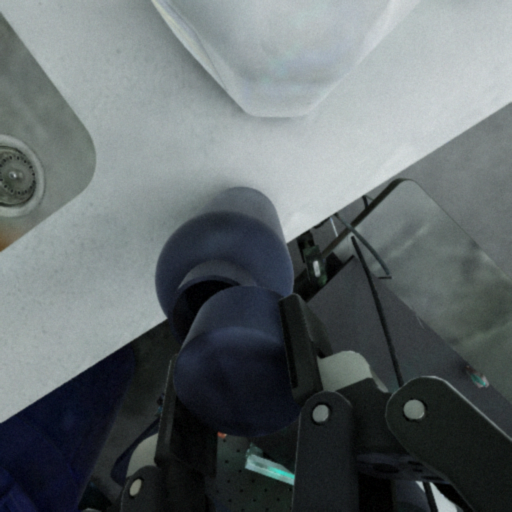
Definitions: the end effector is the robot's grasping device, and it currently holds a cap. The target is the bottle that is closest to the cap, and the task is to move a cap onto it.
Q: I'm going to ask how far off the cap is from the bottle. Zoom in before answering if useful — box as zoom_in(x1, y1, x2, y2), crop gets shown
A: zoom_in(110, 230, 370, 490)
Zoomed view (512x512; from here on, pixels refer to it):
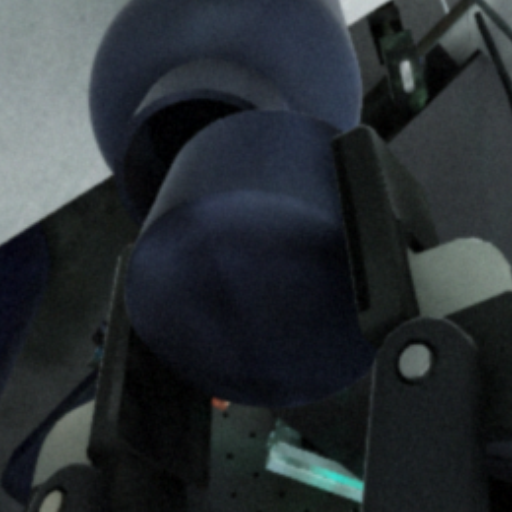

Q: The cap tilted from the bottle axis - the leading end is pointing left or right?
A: right

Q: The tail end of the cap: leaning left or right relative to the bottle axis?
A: left

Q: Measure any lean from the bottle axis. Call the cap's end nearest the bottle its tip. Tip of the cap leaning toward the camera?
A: Yes

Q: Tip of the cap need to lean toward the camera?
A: No

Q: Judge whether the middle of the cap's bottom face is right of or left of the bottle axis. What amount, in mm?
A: 15.1 mm right

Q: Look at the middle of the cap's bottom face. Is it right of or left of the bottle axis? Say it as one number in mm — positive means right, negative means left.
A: 15.1
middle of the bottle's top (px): (203, 174)
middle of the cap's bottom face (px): (276, 206)
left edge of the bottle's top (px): (113, 159)
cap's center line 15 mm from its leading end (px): (266, 258)
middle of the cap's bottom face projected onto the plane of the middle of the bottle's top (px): (278, 184)
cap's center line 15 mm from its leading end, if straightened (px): (274, 248)
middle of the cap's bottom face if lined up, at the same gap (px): (197, 196)
